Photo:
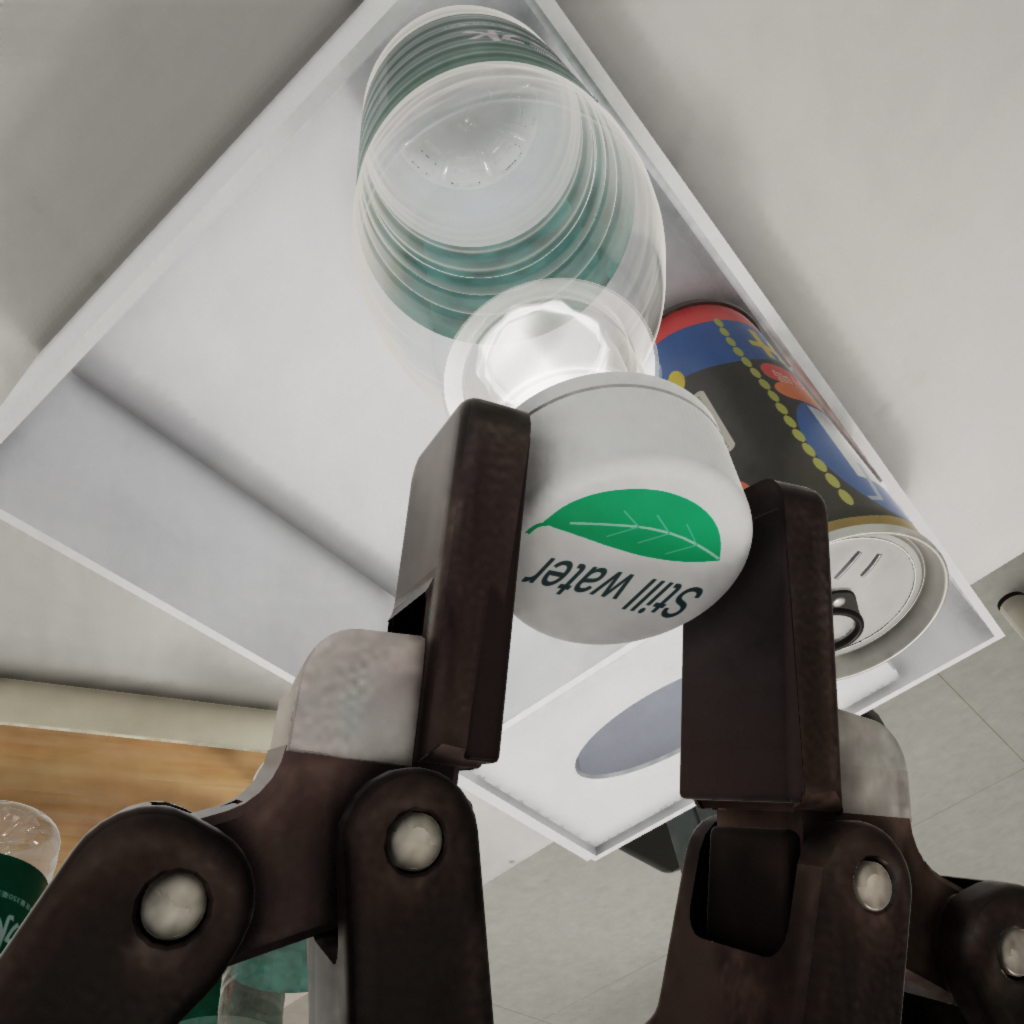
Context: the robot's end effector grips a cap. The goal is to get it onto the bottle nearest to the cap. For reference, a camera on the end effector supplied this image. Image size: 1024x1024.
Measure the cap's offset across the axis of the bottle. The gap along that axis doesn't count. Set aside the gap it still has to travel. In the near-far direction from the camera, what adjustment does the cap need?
Move it nearer the camera.

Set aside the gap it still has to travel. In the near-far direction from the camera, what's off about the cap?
It's too far from the camera.

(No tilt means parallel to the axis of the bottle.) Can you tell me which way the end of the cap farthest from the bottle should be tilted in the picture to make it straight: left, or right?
Right

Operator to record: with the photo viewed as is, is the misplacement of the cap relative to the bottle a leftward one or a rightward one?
Rightward

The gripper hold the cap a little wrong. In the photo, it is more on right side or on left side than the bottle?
Right side

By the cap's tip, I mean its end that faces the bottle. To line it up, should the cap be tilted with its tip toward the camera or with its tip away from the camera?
Tilt it 3.2° with its tip away from the camera.

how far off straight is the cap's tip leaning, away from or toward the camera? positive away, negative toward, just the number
-3.2°
